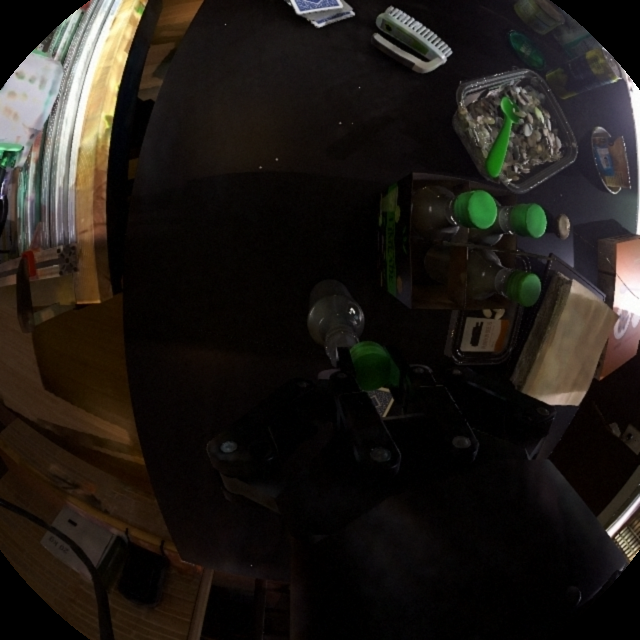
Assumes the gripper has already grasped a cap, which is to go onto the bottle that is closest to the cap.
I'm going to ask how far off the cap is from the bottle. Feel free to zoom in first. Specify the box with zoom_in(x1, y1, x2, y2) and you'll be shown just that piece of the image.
zoom_in(300, 290, 410, 400)
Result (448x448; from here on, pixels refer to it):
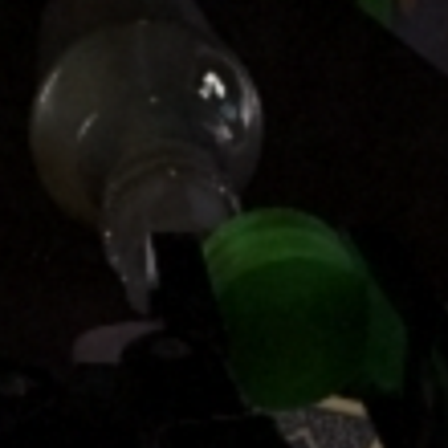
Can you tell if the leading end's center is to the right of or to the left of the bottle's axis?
right
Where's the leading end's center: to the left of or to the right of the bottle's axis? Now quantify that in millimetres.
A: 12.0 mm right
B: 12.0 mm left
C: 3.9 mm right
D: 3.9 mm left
A
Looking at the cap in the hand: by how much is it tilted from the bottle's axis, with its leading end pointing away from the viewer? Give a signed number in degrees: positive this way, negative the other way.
0
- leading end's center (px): (269, 282)
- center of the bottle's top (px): (183, 271)
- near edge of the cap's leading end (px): (246, 211)
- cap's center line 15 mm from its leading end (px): (287, 329)
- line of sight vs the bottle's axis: 27 deg
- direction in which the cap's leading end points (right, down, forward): [-0.02, -0.31, 0.95]
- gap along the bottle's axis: 7.6 mm
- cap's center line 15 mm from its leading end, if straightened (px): (288, 330)
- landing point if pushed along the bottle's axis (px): (260, 261)
